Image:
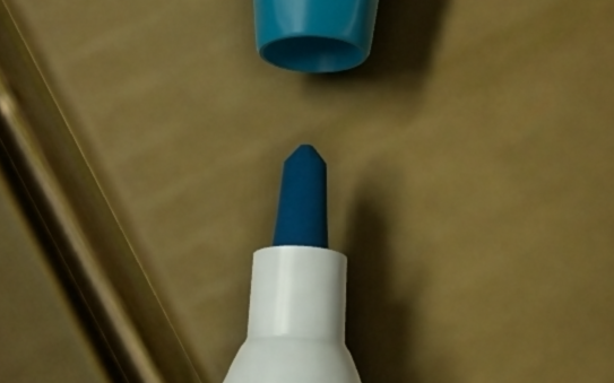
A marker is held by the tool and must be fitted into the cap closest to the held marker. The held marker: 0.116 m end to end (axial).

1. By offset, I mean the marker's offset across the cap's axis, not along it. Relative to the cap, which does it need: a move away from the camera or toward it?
away
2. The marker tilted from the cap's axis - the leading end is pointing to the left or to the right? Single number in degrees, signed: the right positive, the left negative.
0
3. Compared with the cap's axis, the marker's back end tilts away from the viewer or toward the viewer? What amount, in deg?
Toward, 6 deg
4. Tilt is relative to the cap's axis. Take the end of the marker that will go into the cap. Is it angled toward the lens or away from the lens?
Away from the lens
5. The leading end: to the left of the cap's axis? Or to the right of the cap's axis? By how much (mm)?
Left, 0.3 mm
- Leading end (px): (306, 146)
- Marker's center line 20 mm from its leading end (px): (296, 330)
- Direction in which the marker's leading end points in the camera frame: [0.05, -1.00, 0.03]
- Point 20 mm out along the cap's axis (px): (303, 239)
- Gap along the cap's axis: 10.4 mm
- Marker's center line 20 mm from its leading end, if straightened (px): (296, 332)
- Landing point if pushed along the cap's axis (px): (310, 47)
